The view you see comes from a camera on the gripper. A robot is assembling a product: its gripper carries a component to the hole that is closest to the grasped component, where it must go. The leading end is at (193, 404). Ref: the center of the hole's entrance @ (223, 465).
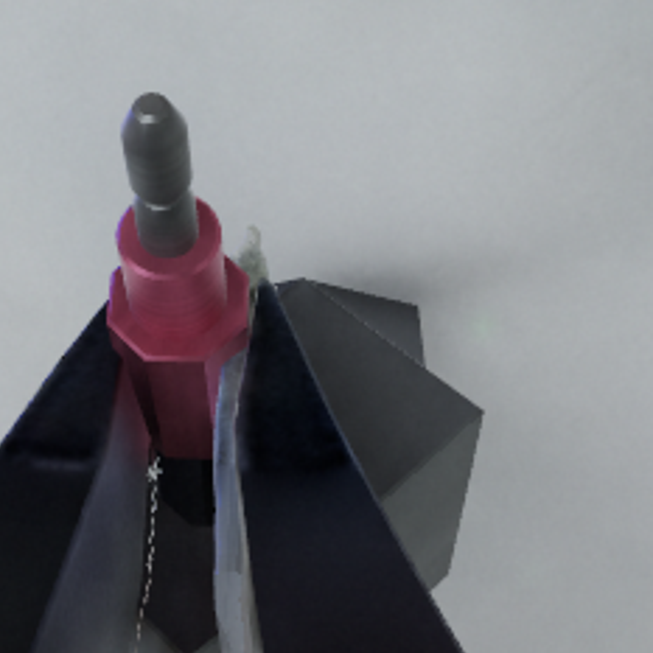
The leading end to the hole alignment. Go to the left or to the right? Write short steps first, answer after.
Leading end at (193, 404), hole at (223, 465)
Gap along the axis ≈ 6.0 mm
Pushed straight in, it lands at (196, 443)
Its miss has a component of 25.5 px to the left
Scale that way ≈ 11.64 px/mm
Offset = 25.5 / 11.64 = 2.2 mm
Answer: Right
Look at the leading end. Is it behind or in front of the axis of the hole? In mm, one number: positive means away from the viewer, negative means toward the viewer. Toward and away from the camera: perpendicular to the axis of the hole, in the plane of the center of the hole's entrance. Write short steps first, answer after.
Leading end at (193, 404), hole at (223, 465)
Gap along the axis ≈ 6.0 mm
Pushed straight in, it lands at (196, 443)
Its miss has a component of 23.3 px away from the viewer
Scale that way ≈ 9.52 px/mm
Offset = 23.3 / 9.52 = 2.4 mm
Answer: 2.4
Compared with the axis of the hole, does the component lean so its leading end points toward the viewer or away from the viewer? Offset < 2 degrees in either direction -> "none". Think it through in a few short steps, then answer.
If it were straight, the component would be seen about 35° from end-on
It's seen about 24° from end-on
Its rear end leans 35 - 24 = 11° toward the viewer, so its leading end points away from the viewer
Answer: Away
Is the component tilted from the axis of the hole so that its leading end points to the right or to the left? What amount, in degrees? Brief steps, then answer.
Leading end at (193, 404)
30 mm back along its center line: (166, 222)
If it were straight, that would be at (177, 152)
The difference has a component of 13.1 px to the left
At about 15.06 px/mm, that's 13.1 / 15.06 = 0.9 mm
Its rear end leans asin(0.9 / 30) = 2° that way, so its leading end points to the right
Answer: 2 degrees right
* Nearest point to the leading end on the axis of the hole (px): (221, 427)
